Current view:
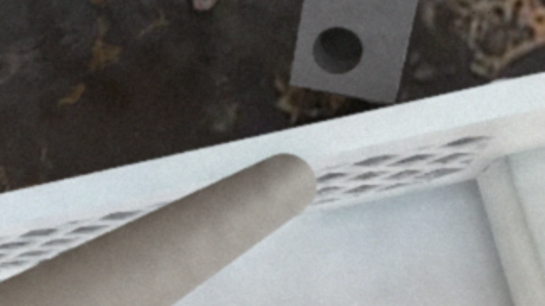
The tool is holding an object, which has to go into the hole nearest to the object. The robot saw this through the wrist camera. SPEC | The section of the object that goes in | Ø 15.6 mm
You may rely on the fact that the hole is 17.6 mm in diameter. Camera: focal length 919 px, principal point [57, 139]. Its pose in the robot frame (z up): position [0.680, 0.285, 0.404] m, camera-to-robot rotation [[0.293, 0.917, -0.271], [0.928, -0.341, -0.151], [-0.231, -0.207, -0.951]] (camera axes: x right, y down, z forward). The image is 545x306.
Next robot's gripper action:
Swing the object's tail end 10° right and 9° away from the camera, pivoting on its leading end. Move the object 3.3 mm left and 1.9 mm towards the camera. Then push it straight in.
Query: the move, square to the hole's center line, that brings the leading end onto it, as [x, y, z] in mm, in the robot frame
[-3.5, -1.1, 1.3]
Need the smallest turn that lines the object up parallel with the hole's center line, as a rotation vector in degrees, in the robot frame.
[1, 13, 5]
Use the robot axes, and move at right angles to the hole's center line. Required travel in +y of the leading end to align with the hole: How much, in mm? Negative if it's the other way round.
-1.1
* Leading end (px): [285, 183]
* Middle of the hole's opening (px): [337, 50]
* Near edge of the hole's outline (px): [347, 29]
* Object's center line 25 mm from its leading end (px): [256, 201]
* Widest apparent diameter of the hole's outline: 50 px
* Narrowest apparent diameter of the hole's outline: 47 px
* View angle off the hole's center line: 16°
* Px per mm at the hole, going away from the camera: 2.7
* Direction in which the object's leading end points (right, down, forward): [0.48, -0.12, 0.87]
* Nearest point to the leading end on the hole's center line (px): [276, 171]
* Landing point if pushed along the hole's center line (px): [343, 59]
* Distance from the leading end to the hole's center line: 3.9 mm
